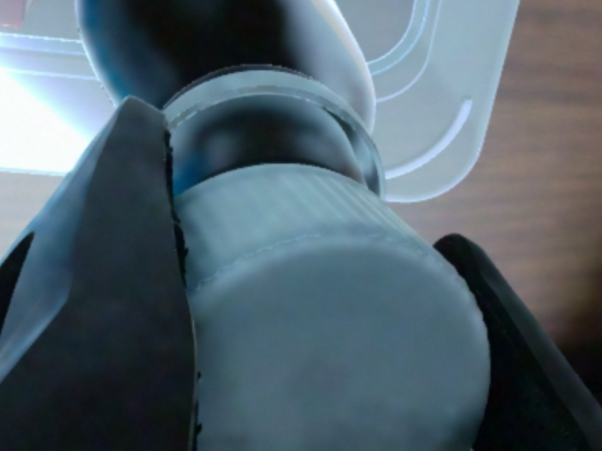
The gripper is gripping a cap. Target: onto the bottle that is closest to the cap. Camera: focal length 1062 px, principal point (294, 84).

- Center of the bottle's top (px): (272, 262)
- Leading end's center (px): (262, 330)
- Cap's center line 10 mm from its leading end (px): (302, 390)
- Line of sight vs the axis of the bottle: 33.6 degrees
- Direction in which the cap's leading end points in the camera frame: [-0.34, -0.25, 0.91]
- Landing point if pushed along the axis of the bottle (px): (241, 211)
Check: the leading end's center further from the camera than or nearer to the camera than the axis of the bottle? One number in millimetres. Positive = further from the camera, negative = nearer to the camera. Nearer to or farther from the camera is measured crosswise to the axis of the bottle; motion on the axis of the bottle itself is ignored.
-6.8
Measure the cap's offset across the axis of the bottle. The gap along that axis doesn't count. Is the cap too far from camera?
No
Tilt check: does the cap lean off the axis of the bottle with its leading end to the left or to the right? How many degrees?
Left, 13.4 degrees
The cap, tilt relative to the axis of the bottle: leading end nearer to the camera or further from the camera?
Further
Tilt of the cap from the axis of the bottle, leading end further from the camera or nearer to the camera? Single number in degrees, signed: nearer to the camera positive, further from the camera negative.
-5.7
